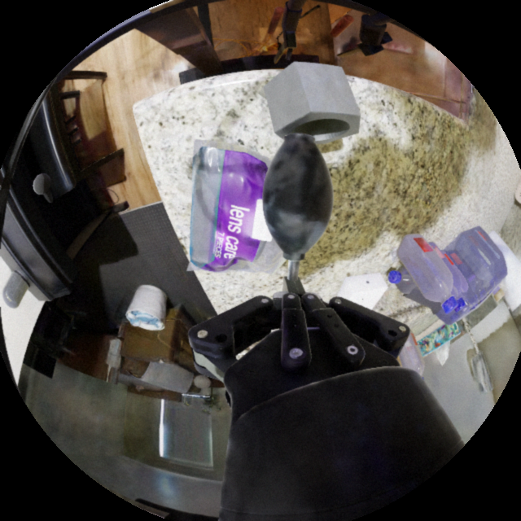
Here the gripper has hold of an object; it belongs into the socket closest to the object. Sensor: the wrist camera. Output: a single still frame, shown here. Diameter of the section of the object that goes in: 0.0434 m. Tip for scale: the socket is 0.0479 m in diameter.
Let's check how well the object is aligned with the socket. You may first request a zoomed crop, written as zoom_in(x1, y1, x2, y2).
zoom_in(180, 100, 400, 320)
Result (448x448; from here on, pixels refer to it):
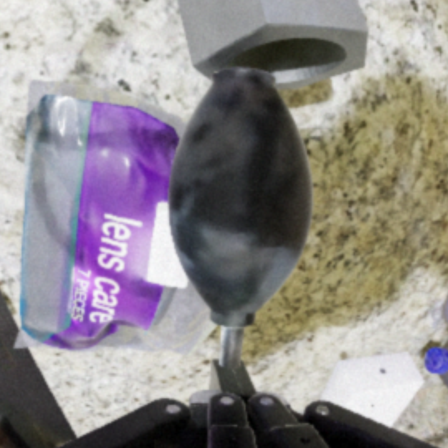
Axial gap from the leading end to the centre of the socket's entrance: 5.1 mm
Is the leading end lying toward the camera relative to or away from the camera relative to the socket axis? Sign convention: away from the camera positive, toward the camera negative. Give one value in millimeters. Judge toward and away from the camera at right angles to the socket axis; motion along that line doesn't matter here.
-7.4
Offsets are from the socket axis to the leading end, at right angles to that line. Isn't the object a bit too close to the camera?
Yes
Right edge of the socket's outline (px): [346, 57]
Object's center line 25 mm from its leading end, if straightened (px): [256, 138]
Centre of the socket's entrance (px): [286, 63]
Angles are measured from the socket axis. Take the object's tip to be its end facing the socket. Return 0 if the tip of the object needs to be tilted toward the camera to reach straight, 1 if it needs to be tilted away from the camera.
1
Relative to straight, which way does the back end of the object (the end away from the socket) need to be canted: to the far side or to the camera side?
Camera side
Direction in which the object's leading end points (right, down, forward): [0.01, -0.94, -0.34]
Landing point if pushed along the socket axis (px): [240, 64]
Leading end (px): [243, 76]
